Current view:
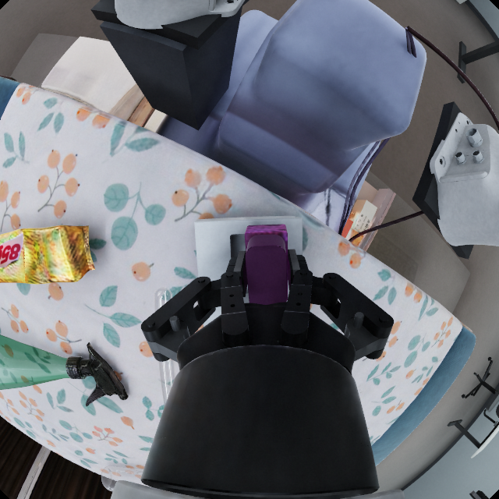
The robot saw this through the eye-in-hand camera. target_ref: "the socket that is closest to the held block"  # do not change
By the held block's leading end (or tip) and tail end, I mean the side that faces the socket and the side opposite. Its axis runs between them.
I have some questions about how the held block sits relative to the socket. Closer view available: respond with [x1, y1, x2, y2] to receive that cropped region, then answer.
[170, 170, 350, 350]
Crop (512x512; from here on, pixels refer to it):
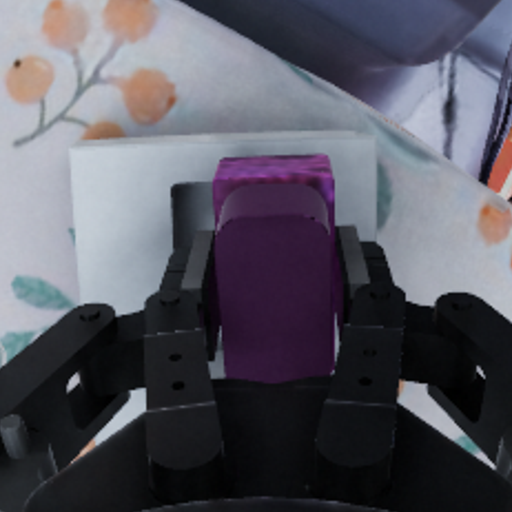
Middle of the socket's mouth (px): (229, 282)
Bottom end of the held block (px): (278, 255)
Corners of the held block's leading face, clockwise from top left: (217, 157), (330, 153), (331, 341), (232, 343)
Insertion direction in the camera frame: [-0.14, -0.19, 0.97]
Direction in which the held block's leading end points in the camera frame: [0.08, -0.39, 0.92]
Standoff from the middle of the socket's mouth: 10 mm
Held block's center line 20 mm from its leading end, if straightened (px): (294, 271)
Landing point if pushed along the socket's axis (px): (271, 247)

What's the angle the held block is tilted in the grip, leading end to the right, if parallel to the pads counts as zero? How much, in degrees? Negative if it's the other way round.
1

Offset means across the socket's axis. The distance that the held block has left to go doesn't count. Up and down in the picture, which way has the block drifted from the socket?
Up

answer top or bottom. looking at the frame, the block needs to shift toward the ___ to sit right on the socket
bottom

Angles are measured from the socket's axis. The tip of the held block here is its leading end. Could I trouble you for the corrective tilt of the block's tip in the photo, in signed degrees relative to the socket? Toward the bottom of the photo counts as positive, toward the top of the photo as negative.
+12°

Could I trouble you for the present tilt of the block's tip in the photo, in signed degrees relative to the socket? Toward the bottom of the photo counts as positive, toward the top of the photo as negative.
-12°

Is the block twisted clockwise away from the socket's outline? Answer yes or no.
No

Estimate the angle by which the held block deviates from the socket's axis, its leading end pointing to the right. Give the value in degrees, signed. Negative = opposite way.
13

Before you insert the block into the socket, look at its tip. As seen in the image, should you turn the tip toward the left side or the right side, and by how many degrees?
The left side, 13 degrees
